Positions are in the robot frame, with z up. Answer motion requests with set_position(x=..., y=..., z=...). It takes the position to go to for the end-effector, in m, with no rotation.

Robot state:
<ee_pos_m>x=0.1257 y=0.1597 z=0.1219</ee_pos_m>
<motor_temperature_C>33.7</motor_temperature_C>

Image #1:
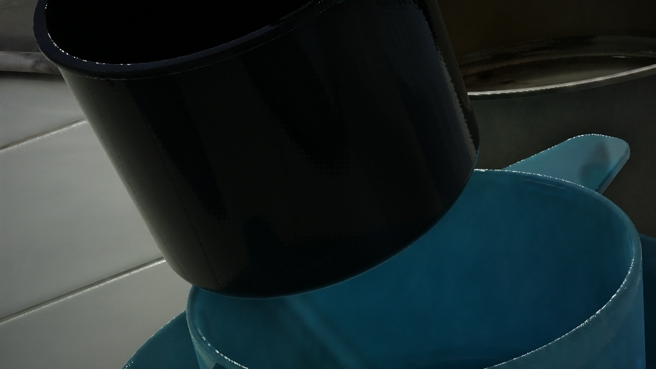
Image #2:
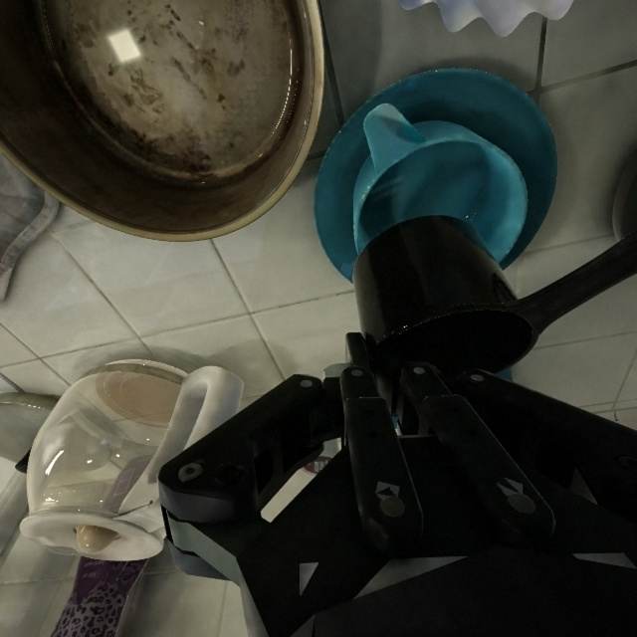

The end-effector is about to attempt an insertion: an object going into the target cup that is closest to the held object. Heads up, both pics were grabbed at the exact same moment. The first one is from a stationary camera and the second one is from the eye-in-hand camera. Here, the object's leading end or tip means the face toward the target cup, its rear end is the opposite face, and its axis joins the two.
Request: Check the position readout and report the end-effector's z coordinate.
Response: 0.1219 m
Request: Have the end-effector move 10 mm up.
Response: set_position(x=0.1257, y=0.1597, z=0.1319)
